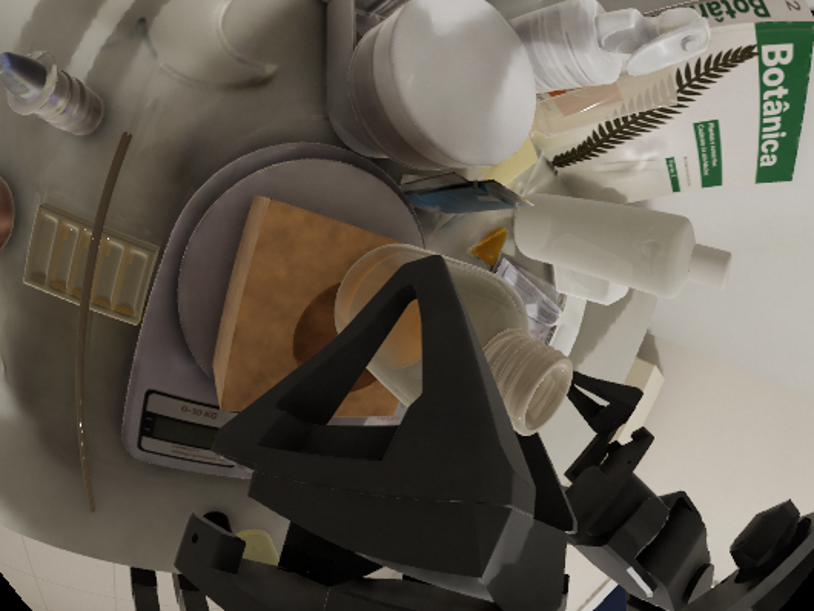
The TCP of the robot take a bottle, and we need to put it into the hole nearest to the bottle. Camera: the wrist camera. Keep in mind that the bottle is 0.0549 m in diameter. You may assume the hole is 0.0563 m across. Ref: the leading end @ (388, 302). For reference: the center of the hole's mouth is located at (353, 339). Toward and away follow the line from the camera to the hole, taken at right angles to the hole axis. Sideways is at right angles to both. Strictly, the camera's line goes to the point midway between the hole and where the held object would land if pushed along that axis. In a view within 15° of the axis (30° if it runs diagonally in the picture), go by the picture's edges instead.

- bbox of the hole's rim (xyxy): [292, 279, 406, 393]
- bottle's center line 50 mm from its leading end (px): (463, 348)
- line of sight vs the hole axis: 35 degrees
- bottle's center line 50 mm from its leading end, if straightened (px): (462, 348)
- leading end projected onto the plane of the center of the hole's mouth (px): (385, 300)
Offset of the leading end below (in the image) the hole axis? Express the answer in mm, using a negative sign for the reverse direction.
-22.8
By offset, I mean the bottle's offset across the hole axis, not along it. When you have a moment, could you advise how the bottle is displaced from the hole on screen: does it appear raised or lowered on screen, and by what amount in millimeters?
Raised, 22.8 mm
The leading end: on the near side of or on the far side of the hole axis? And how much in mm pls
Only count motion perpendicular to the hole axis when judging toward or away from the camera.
far side, 0.8 mm
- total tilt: 1 degree
